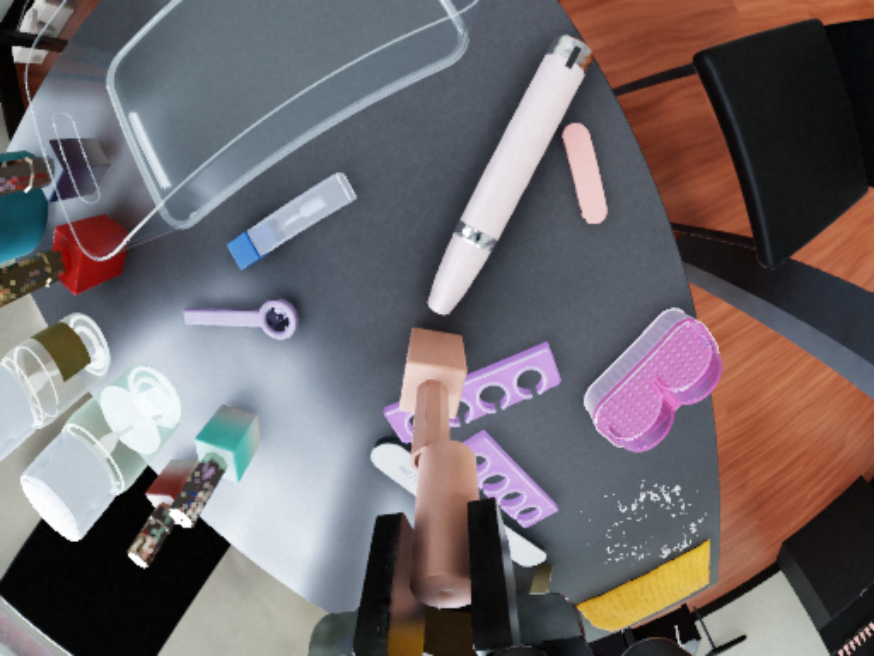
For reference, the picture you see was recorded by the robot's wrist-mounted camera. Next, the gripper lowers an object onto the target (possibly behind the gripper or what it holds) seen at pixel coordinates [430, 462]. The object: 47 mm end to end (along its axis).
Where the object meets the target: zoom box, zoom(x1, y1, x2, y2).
zoom(360, 360, 610, 610)
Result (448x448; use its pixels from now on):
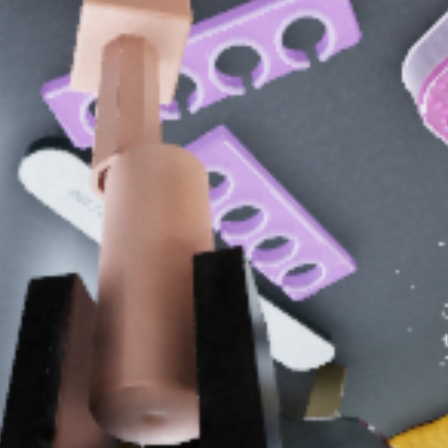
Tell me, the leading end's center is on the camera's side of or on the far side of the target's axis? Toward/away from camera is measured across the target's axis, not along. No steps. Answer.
Camera's side
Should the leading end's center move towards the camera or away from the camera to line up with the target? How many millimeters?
Away, 3.6 mm
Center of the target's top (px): (125, 182)
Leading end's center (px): (157, 183)
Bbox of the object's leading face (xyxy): [106, 143, 208, 219]
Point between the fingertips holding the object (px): (154, 303)
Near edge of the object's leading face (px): (157, 143)
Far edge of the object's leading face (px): (156, 219)
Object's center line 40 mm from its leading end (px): (156, 374)
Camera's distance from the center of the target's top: 12.8 cm
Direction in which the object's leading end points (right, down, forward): [0.02, -0.36, 0.93]
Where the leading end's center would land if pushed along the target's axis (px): (156, 167)
